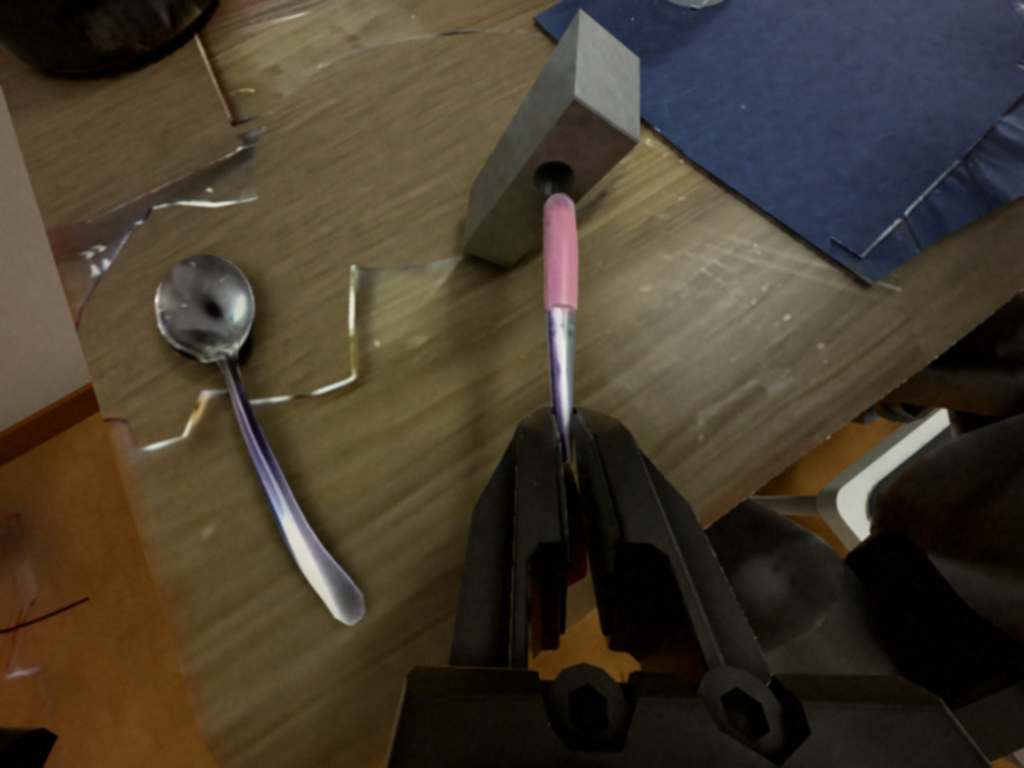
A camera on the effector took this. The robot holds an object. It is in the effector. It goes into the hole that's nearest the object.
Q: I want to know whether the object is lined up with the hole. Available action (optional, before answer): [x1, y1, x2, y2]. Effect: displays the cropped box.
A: [490, 140, 660, 310]
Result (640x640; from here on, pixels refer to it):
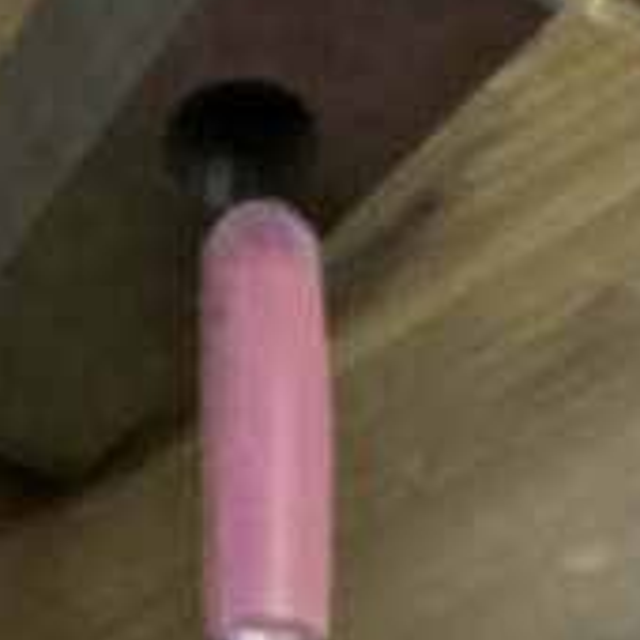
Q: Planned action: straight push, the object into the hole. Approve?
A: No. Tilt the object's back end 4° left, pivoting on its leading end. Shift the object 2.1 mm left and 3.9 mm towards the camera. Then slide it straight in.
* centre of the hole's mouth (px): [240, 146]
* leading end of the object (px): [258, 221]
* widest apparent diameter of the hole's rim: 158 px
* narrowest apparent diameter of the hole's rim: 127 px
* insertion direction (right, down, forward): [0.09, -0.95, 0.29]
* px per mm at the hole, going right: 11.3
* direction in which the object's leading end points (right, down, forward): [0.03, -0.95, 0.30]
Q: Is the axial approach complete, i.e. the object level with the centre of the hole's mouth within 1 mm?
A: no
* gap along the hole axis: 4.5 mm
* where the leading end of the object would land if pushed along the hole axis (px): [261, 181]
